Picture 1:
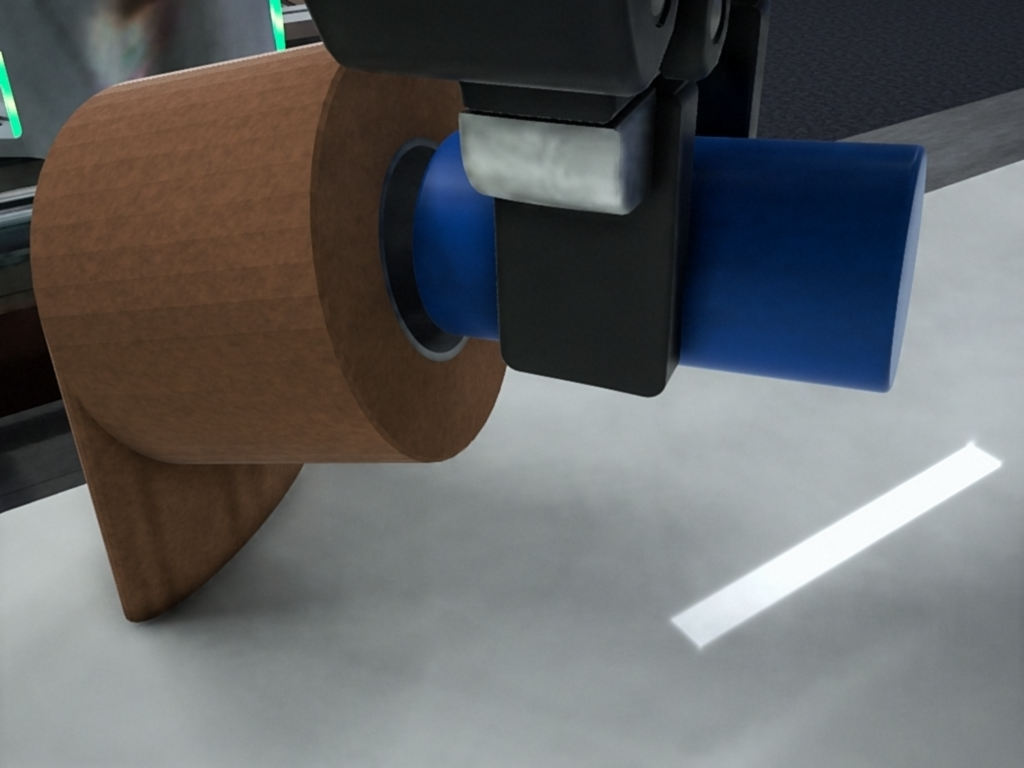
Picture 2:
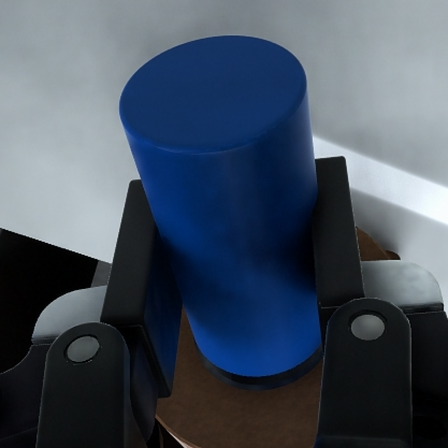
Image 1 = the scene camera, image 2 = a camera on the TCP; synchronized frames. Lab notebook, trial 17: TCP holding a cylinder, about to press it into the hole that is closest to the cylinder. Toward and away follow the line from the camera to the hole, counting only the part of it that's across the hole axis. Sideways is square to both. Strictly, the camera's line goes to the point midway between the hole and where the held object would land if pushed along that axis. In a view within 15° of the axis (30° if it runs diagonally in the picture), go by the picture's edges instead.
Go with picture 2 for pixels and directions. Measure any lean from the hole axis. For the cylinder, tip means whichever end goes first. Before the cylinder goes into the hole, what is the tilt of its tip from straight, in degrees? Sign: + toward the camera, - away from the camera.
+5°

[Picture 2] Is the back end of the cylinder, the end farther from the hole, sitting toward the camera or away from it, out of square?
Away from it

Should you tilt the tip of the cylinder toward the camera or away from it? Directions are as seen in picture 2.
away

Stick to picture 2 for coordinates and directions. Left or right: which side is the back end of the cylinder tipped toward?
Right

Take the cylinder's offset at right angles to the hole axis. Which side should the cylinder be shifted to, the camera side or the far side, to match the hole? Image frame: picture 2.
The far side, 2.5 mm.

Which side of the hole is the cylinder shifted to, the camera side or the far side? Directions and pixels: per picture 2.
The camera side, 2.5 mm.
